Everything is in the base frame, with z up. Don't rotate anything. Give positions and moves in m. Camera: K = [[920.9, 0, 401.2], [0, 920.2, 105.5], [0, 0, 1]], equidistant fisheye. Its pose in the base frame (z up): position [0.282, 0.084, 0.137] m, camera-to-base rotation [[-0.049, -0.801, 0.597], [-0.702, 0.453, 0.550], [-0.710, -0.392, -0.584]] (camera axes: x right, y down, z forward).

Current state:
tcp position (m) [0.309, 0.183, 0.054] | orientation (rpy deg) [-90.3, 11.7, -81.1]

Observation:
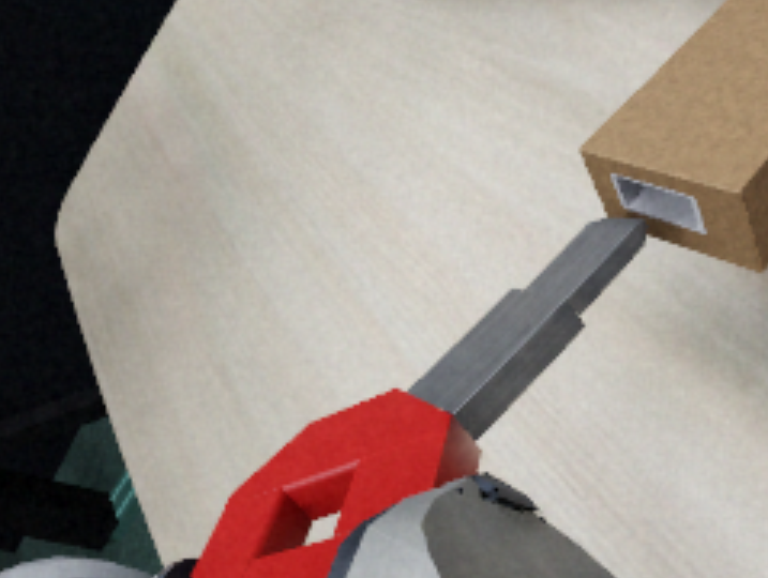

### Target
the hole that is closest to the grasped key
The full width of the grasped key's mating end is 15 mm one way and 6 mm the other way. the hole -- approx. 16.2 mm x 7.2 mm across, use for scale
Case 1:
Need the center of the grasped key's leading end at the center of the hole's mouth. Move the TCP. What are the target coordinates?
[0.312, 0.179, 0.050]
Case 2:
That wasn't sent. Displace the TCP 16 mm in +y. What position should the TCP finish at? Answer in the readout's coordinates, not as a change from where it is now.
[0.309, 0.199, 0.054]
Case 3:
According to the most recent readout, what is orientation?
[-90.3, 11.7, -81.1]
